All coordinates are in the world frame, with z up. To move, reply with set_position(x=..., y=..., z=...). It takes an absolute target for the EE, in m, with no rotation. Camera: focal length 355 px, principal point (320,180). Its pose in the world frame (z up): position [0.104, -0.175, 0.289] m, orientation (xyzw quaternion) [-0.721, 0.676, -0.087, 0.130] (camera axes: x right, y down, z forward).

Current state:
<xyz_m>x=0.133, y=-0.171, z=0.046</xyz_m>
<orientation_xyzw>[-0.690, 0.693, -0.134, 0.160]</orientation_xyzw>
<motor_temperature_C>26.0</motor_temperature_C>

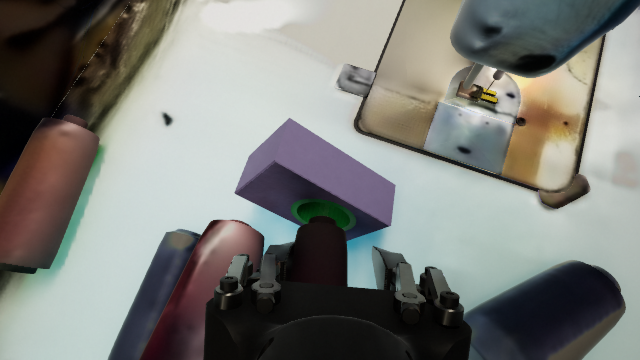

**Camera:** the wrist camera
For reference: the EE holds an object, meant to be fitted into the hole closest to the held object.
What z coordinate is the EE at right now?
0.046 m

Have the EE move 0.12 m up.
set_position(x=0.133, y=-0.171, z=0.166)

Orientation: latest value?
[-0.690, 0.693, -0.134, 0.160]
